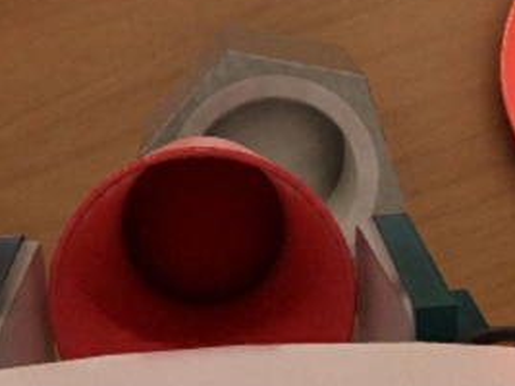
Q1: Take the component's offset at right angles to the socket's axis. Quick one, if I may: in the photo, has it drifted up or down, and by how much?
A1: Up, 5.7 mm

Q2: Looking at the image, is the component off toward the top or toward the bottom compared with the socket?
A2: It's off toward the top of the image.

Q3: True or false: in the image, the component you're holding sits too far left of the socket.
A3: True

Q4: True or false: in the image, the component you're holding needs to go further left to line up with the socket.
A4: False

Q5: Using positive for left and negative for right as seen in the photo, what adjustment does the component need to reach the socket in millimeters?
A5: -15.3 mm

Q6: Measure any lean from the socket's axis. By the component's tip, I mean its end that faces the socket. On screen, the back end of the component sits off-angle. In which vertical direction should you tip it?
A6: Down

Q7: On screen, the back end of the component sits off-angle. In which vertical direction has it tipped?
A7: Up

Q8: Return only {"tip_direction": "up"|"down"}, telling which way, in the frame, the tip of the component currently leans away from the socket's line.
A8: {"tip_direction": "down"}
